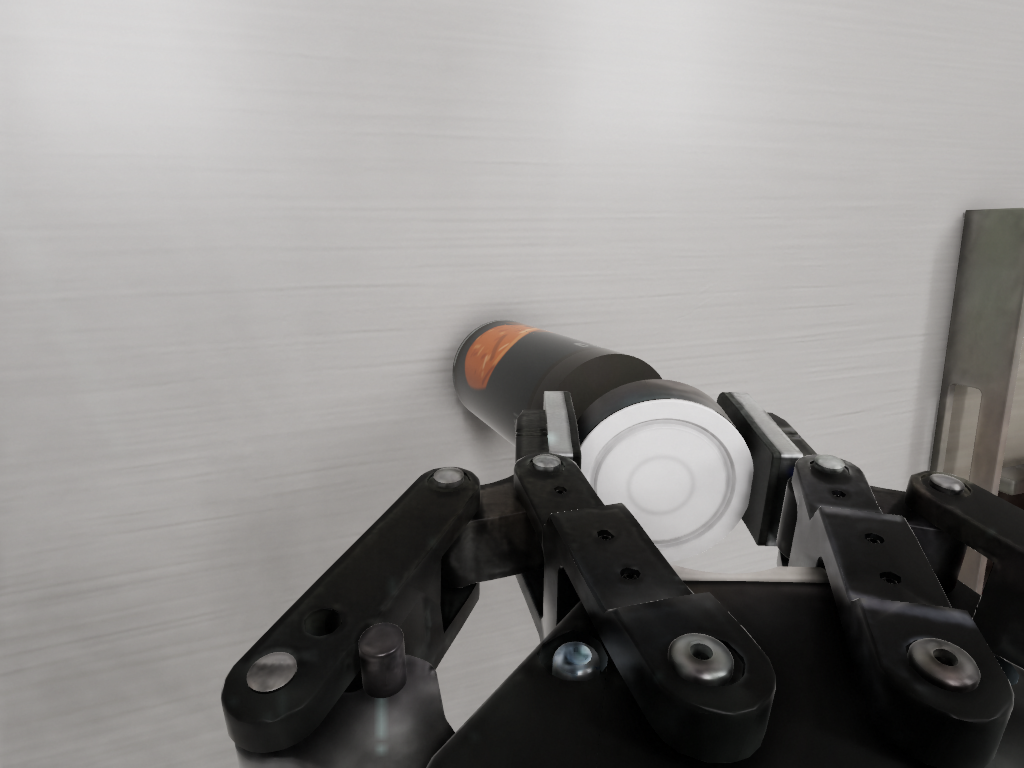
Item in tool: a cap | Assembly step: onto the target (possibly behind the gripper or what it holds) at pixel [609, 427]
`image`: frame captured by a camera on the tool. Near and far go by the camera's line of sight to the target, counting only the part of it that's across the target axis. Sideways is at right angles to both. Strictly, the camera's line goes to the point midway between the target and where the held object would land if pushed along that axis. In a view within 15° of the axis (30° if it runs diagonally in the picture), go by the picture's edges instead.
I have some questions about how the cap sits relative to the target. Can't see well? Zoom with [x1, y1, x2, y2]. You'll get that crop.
[440, 260, 820, 640]
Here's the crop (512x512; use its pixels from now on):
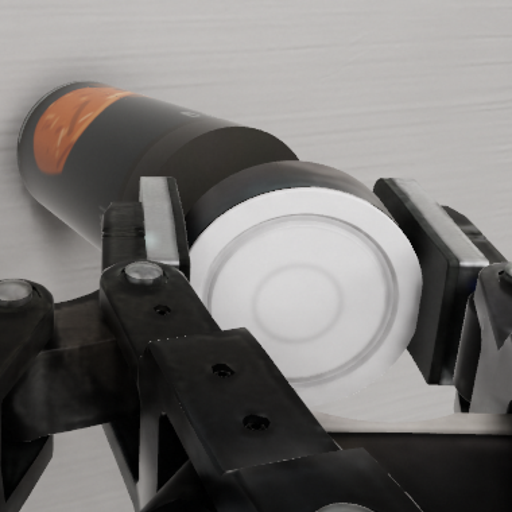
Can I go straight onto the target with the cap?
No. Tilt the cap's back end 18 degrees up in the image and 15 degrees away from the camera, pivoting on its leading end. Move the cap 2.2 mm up in the image and 1.6 mm away from the camera. Then push it straight on.
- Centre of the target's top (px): (228, 225)
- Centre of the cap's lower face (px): (283, 268)
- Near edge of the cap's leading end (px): (191, 207)
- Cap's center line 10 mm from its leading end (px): (294, 296)
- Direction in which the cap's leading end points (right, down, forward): [0.02, -0.35, 0.94]
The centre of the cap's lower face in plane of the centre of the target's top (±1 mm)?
No
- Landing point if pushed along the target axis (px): (217, 231)
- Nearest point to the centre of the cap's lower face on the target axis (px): (296, 261)
